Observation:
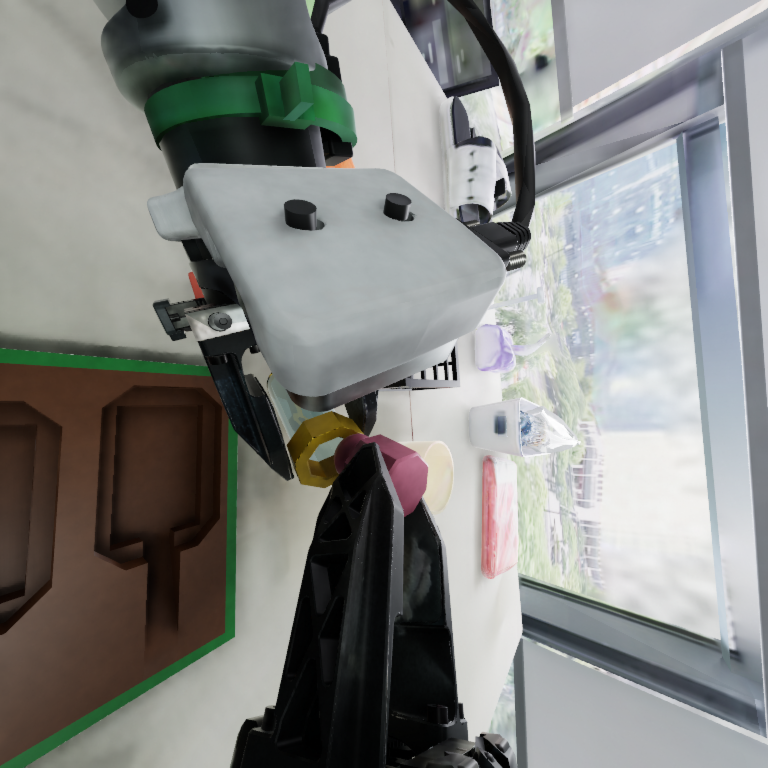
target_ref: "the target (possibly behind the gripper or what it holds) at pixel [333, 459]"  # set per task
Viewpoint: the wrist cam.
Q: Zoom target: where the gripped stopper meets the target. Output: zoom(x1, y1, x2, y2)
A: zoom(270, 390, 470, 590)
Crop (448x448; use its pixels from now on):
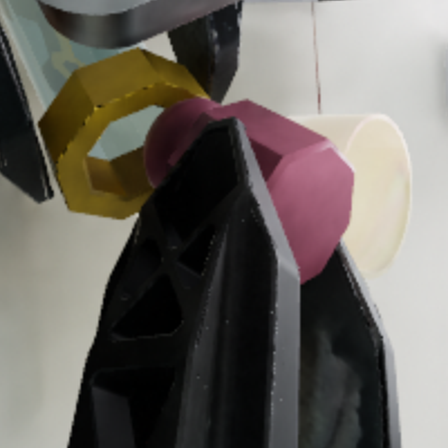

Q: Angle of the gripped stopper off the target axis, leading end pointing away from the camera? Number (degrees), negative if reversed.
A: 8

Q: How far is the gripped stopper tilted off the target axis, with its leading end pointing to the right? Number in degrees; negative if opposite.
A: -15

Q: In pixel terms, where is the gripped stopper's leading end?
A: (179, 140)

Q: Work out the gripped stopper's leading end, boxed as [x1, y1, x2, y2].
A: [139, 96, 215, 184]

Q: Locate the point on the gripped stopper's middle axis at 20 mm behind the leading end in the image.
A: (239, 178)

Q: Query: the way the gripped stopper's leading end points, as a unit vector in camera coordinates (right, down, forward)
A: [-0.66, -0.19, 0.72]

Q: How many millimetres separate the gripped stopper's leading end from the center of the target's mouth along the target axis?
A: 3.1 mm

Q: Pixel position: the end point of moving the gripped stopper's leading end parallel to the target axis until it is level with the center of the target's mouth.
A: (173, 131)

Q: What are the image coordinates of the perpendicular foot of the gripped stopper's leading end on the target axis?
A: (146, 164)
